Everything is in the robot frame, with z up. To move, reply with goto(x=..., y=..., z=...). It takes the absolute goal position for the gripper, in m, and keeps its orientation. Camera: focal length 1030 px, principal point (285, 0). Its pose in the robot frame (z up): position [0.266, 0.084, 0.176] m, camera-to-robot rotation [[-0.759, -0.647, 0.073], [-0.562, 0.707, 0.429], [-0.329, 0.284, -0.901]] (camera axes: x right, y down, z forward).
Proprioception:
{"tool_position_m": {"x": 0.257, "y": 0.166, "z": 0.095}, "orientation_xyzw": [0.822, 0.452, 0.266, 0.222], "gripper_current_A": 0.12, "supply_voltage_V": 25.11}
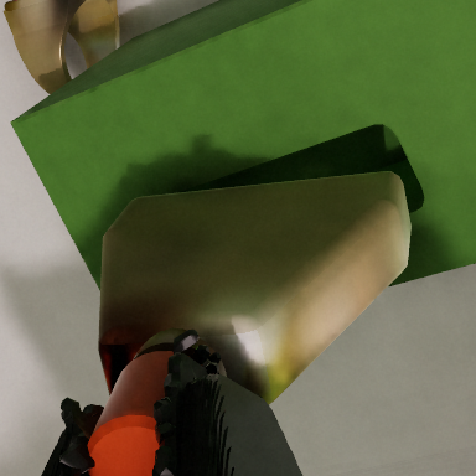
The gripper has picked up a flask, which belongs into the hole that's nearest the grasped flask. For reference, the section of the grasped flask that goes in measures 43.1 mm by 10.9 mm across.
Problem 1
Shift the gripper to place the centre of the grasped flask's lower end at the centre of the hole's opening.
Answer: goto(x=0.257, y=0.167, z=0.092)
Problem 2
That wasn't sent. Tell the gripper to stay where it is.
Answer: goto(x=0.257, y=0.166, z=0.095)
